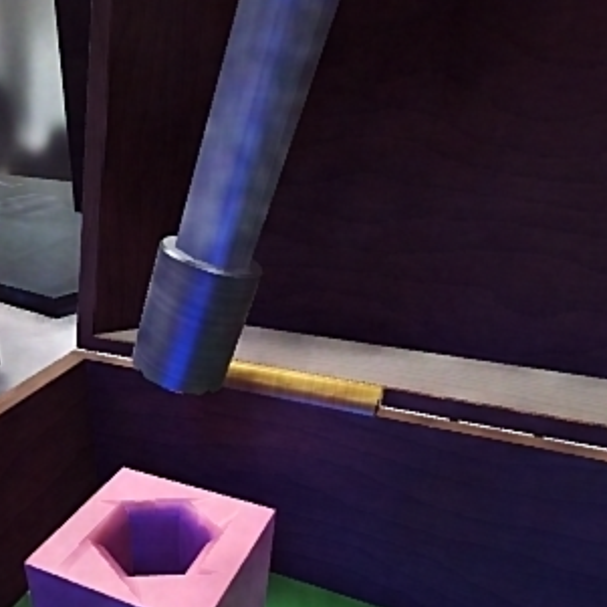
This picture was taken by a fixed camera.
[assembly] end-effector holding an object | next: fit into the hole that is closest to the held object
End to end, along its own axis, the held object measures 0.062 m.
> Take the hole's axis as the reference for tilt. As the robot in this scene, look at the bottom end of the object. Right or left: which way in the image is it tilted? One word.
left
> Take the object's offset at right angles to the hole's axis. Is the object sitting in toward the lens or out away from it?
out
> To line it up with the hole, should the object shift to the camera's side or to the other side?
the camera's side
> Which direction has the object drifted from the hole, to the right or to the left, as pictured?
It has drifted to the right.
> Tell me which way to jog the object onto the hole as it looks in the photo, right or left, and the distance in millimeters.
Left, 3.3 millimeters
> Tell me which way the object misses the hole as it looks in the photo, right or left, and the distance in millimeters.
Right, 3.3 millimeters
